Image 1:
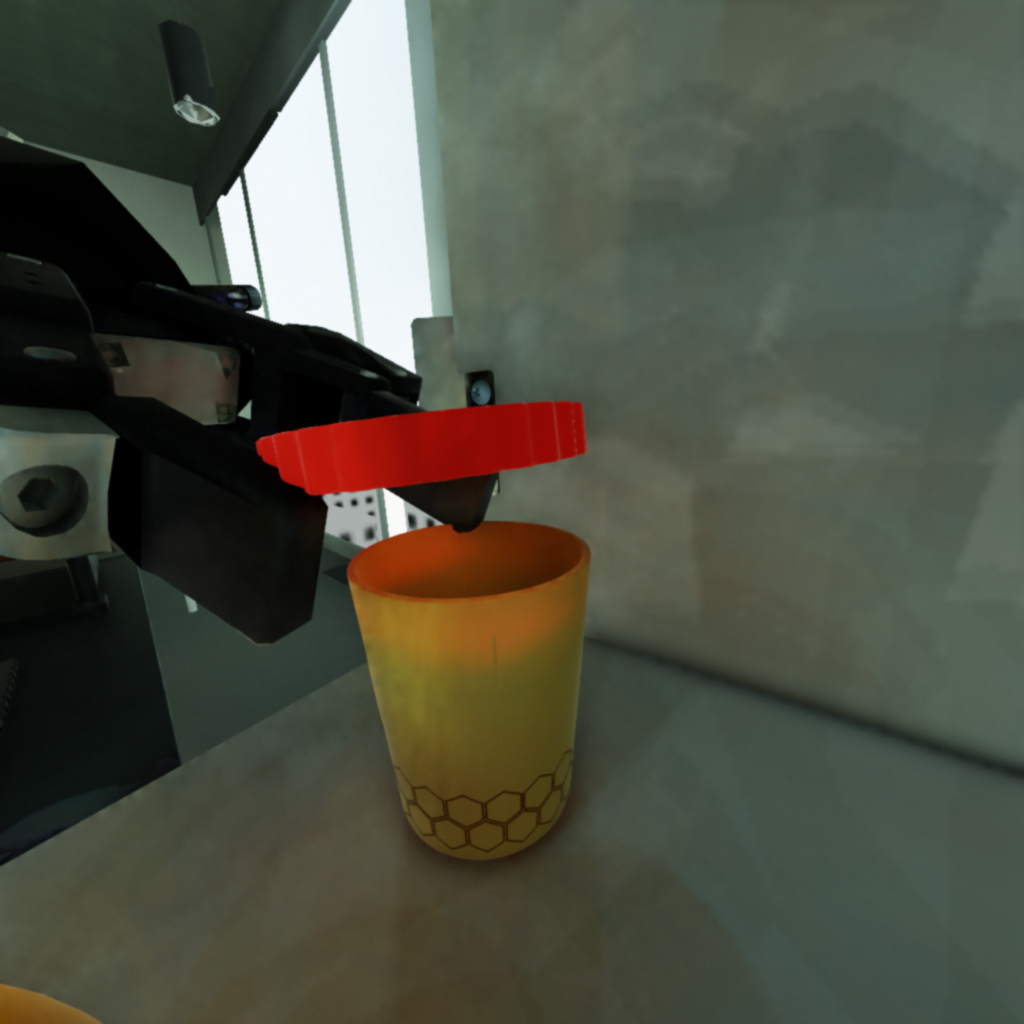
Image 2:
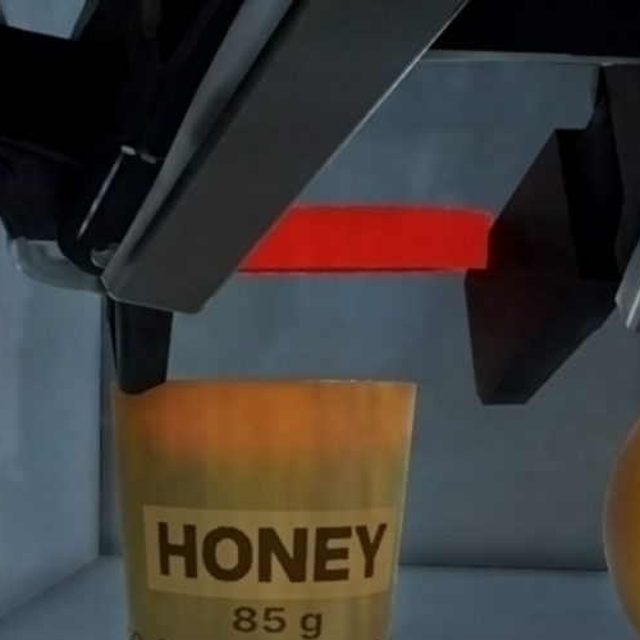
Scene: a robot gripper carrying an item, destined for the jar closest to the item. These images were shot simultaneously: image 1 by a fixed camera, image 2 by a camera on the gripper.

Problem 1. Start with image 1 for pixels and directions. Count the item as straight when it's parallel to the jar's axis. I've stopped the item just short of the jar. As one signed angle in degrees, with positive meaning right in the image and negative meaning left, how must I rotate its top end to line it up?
4.0°

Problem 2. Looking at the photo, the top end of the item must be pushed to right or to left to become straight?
right

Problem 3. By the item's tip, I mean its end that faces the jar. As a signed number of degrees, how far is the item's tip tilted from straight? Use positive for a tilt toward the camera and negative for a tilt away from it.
+3.5°

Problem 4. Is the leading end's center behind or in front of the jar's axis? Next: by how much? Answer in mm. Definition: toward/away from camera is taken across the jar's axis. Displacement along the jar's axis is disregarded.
In front, 5.4 mm

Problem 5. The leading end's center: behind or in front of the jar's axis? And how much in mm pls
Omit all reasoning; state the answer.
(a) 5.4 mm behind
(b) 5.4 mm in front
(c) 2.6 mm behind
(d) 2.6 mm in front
b
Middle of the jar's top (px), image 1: (471, 550)
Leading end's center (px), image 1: (436, 469)
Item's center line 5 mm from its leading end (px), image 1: (432, 439)
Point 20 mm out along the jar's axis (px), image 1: (464, 445)
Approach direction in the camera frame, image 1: [0.04, 0.97, 0.23]
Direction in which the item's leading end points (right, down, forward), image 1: [0.12, 0.98, 0.18]
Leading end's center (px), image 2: (312, 270)
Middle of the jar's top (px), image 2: (260, 382)
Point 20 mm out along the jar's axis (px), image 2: (262, 248)
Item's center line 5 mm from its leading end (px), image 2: (313, 236)
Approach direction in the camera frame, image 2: [-0.01, 1.00, 0.05]
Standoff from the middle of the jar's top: 16.6 mm
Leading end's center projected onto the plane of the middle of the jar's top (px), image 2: (311, 383)
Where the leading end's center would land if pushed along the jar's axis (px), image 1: (444, 562)
